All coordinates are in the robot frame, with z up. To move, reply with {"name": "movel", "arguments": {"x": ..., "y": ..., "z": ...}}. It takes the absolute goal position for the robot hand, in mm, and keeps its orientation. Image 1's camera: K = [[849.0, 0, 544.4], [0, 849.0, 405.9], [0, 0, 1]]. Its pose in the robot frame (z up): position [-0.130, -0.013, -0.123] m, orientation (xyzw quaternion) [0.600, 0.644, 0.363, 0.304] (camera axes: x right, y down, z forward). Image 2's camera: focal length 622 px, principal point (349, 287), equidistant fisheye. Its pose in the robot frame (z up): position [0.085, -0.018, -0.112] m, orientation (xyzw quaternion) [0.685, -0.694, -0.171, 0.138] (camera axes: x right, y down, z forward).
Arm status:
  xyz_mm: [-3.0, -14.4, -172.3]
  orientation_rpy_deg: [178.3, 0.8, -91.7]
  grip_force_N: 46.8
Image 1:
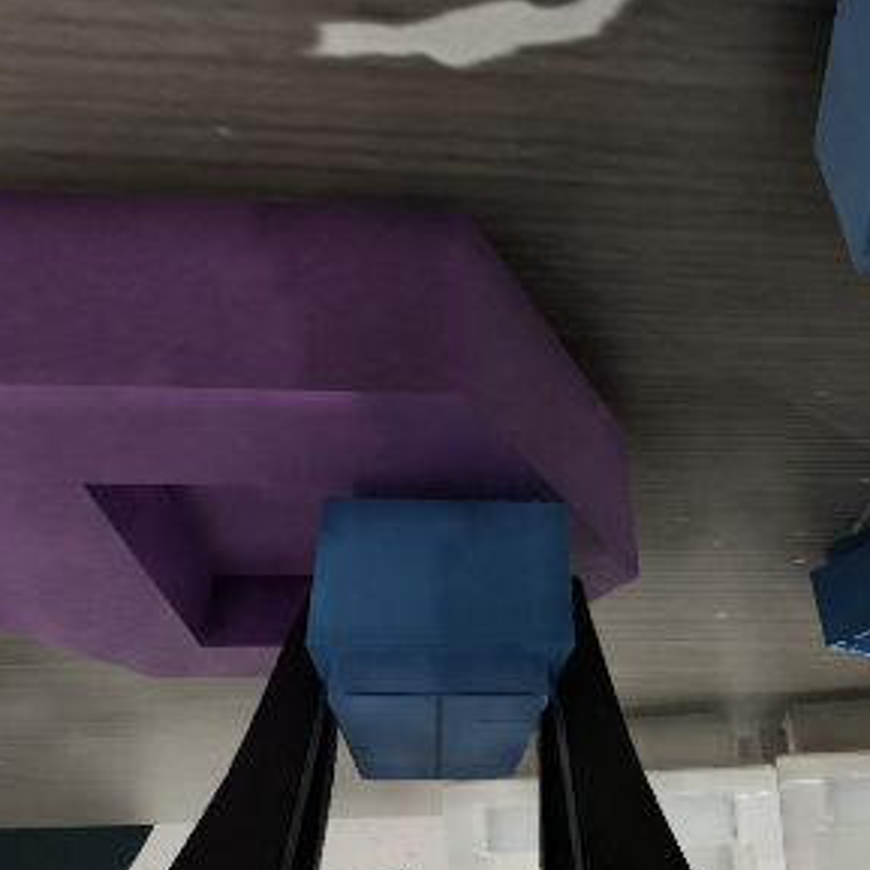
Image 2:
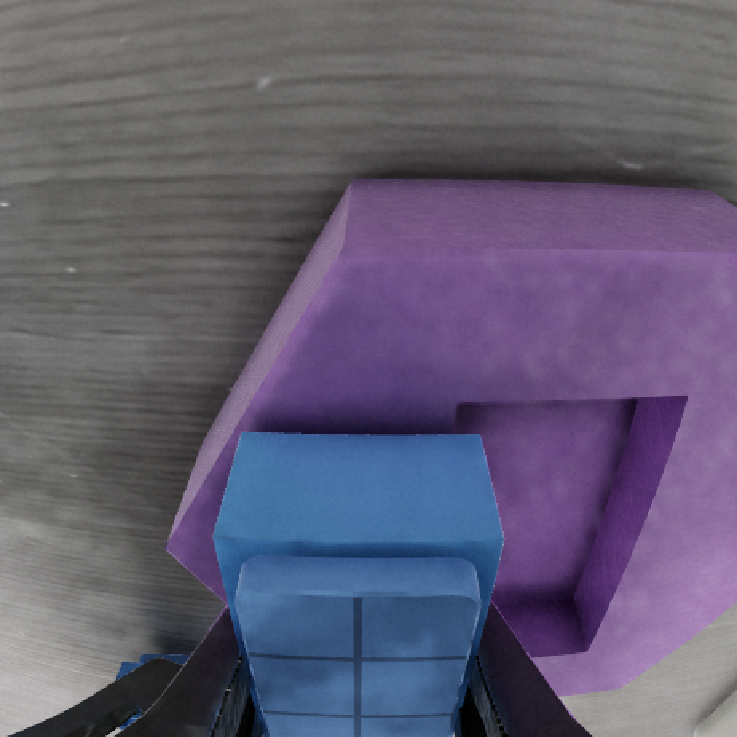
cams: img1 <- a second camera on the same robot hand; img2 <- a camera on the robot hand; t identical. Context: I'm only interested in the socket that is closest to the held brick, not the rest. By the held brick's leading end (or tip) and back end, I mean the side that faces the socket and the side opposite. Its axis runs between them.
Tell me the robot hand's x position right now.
-3.0

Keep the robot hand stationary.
{"name": "movel", "arguments": {"x": -3.0, "y": -14.4, "z": -172.3}}
